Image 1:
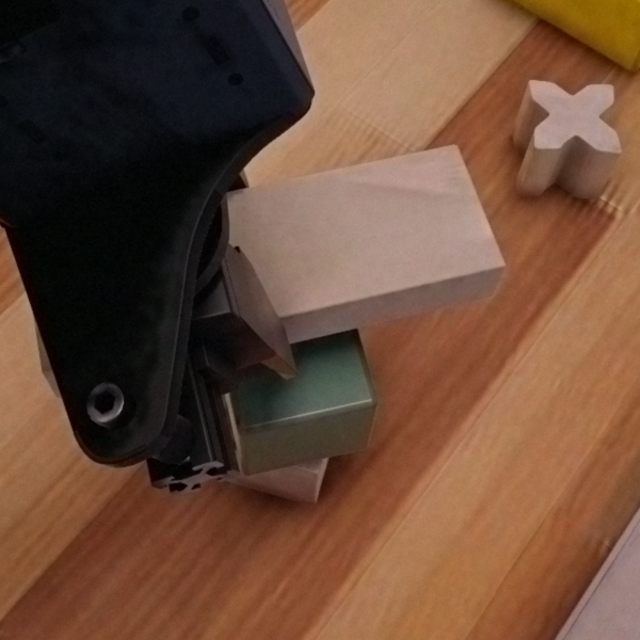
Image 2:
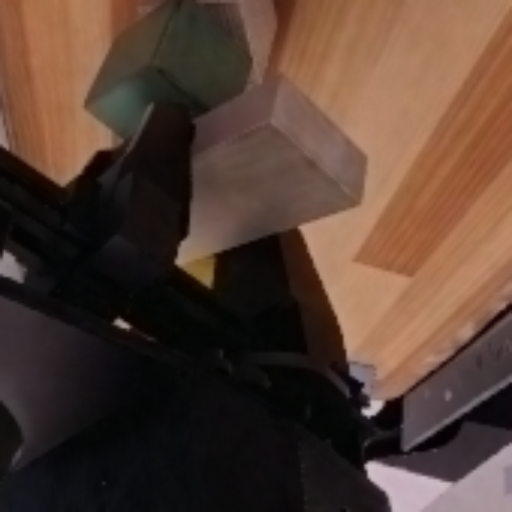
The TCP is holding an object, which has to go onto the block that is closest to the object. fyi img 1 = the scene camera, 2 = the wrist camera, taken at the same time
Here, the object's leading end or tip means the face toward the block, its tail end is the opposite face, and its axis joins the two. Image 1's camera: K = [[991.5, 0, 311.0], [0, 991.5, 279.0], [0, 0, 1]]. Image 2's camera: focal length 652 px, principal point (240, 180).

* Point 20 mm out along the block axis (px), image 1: (295, 314)
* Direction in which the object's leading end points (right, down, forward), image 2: [0.22, -0.78, 0.59]
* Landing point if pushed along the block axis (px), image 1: (265, 306)
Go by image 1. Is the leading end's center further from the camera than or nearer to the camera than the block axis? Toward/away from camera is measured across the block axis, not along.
Further
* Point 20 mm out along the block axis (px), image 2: (132, 182)
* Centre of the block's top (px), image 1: (294, 356)
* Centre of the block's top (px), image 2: (155, 121)
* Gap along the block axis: 10.9 mm
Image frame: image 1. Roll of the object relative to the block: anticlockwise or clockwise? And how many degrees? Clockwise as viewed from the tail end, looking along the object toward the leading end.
Anticlockwise, 1°
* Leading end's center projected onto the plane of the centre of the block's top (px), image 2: (199, 146)
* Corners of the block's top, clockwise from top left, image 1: (209, 310), (345, 281), (382, 404), (237, 437)
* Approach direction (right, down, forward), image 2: [0.21, -0.78, 0.58]
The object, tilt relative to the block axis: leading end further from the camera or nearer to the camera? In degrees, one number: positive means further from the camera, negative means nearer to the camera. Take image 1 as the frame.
1
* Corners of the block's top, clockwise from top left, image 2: (77, 108), (151, 61), (235, 135), (159, 170)
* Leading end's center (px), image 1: (264, 282)
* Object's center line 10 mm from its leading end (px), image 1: (263, 259)
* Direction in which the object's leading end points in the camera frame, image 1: [-0.03, 0.46, 0.89]
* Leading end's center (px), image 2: (188, 178)
